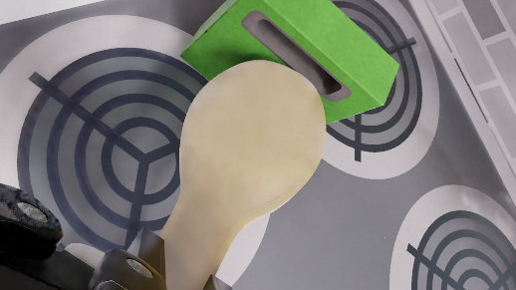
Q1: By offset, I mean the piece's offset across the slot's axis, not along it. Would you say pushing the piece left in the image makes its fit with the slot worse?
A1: Yes
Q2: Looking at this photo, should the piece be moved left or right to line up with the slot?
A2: It should be moved right.
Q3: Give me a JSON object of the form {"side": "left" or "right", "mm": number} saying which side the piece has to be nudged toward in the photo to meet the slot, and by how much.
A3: {"side": "right", "mm": 1}
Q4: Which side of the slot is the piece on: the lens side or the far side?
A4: the far side
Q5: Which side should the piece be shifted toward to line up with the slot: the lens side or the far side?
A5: the lens side
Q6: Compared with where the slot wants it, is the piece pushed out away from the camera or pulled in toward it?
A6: Pushed out
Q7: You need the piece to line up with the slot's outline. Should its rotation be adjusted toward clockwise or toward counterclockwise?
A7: It should be adjusted toward clockwise.
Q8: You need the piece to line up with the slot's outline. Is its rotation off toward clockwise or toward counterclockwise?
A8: It's off toward counterclockwise.
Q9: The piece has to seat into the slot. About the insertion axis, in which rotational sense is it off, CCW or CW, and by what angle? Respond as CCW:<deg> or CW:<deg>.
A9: CCW:23
